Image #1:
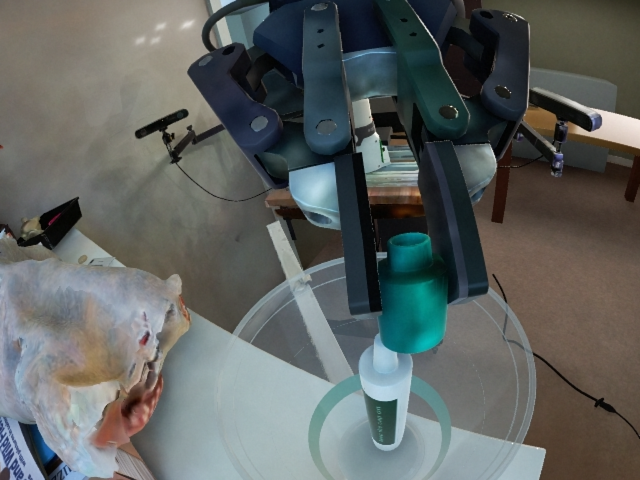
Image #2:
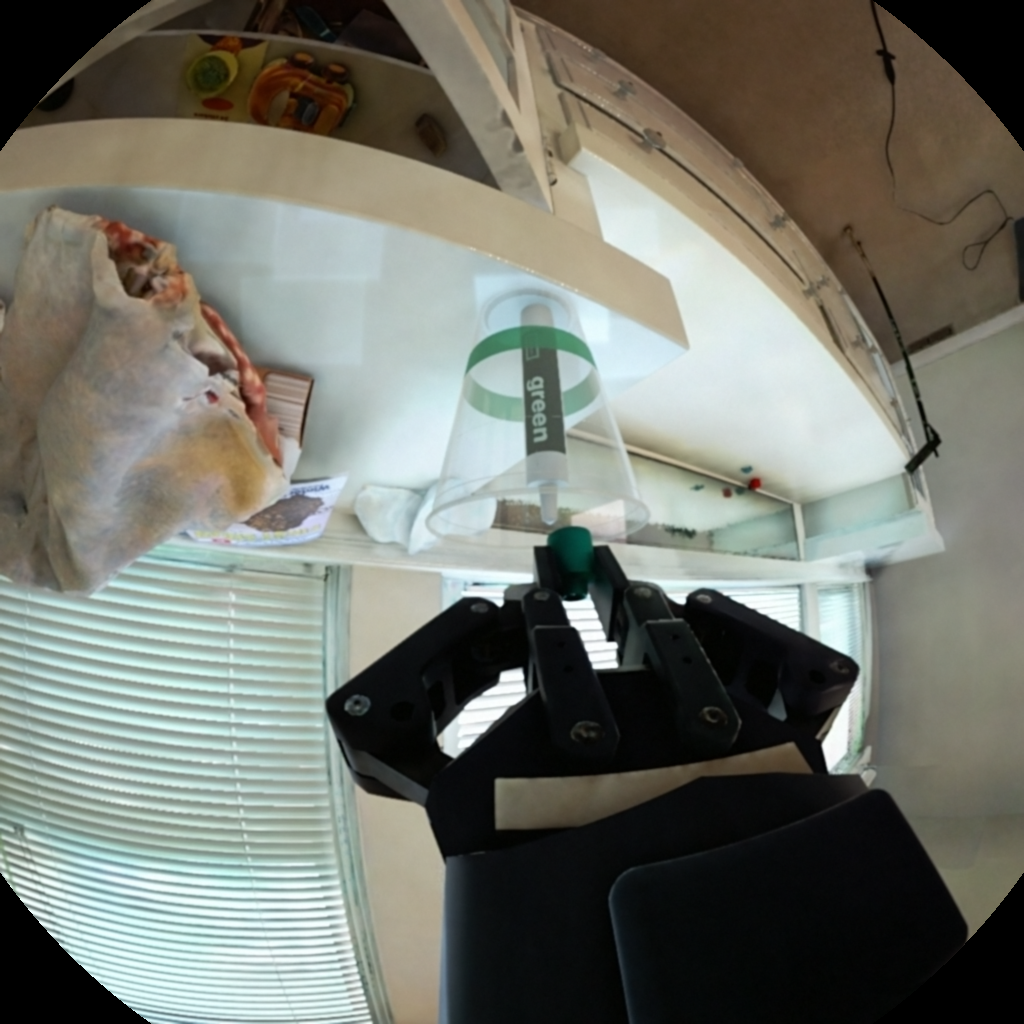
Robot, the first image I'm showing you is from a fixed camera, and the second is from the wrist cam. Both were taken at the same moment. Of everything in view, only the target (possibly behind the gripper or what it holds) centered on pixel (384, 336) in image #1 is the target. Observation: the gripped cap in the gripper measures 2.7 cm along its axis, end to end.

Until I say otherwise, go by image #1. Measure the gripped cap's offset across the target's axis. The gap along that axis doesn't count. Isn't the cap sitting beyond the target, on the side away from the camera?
No

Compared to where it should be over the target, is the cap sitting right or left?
right

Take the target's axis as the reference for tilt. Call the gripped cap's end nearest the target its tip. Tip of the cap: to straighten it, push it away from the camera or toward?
Away

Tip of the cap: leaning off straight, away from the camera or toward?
Toward

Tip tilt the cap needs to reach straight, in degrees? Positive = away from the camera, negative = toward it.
+17°

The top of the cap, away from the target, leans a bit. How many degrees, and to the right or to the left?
2° to the left

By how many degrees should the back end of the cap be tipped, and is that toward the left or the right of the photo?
2°, toward the right.
